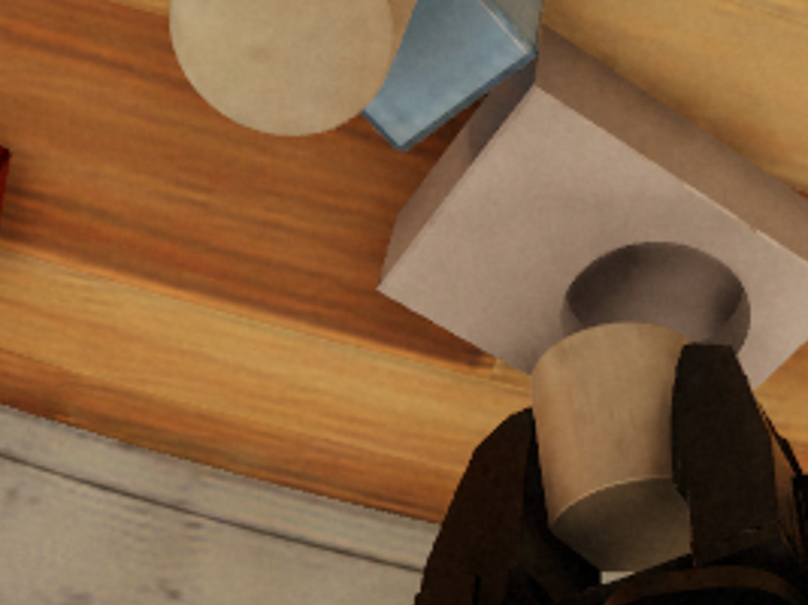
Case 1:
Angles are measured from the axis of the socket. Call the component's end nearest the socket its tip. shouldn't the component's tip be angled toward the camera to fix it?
no

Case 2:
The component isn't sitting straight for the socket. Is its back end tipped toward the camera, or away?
Away

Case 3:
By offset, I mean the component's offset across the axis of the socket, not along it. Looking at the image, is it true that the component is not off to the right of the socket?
Yes

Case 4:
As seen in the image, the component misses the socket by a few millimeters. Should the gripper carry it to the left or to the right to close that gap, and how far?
To the right, 6.9 mm

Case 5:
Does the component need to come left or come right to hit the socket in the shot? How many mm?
Right, 6.9 mm

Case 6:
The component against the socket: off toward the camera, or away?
away

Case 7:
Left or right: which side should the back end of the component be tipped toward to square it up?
Left
